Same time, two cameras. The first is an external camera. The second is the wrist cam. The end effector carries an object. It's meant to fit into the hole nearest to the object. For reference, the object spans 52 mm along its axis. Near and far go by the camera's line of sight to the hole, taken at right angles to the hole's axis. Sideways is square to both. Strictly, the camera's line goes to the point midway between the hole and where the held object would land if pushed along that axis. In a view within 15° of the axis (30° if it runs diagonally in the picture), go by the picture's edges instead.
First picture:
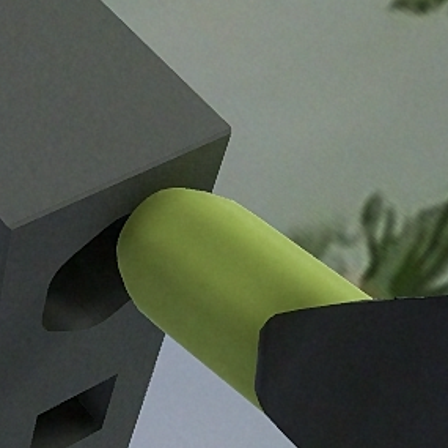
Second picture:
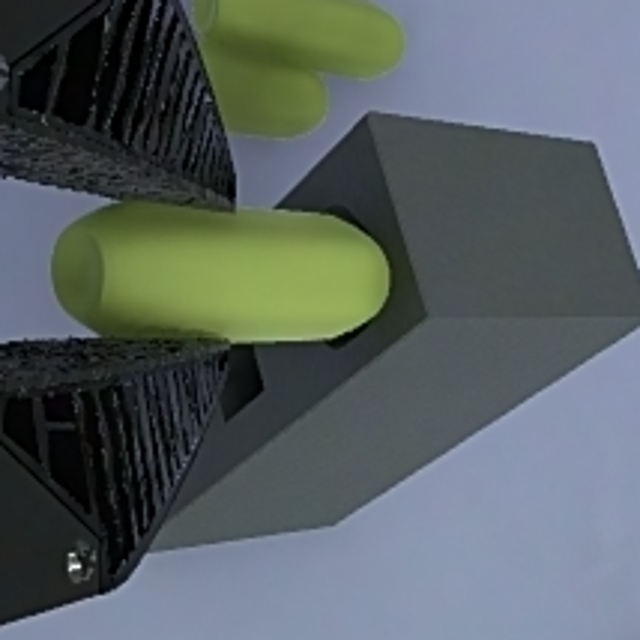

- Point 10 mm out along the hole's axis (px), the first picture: [150, 318]
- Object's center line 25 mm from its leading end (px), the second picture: [242, 275]
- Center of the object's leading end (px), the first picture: [148, 227]
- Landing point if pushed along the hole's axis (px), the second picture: [368, 278]
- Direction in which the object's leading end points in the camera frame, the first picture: [-0.63, -0.56, 0.53]
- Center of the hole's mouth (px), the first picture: [109, 273]
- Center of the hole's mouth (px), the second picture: [336, 276]
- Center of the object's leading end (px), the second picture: [363, 278]
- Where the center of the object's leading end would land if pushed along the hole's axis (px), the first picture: [144, 222]
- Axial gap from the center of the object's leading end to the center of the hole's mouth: 1.0 mm
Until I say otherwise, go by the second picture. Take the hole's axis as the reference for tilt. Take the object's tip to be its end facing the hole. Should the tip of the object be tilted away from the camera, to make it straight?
No
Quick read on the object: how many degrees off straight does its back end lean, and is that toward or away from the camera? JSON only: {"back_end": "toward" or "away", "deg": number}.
{"back_end": "toward", "deg": 9}
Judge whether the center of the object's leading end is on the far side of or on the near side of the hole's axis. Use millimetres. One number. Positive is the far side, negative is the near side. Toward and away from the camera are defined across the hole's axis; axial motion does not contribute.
-9.9
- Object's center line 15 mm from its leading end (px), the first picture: [222, 283]
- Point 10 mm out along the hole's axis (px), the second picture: [285, 275]
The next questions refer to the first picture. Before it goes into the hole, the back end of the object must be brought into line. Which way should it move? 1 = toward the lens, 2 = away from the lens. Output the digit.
2
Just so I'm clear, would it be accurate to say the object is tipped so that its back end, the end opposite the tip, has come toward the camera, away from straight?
Yes
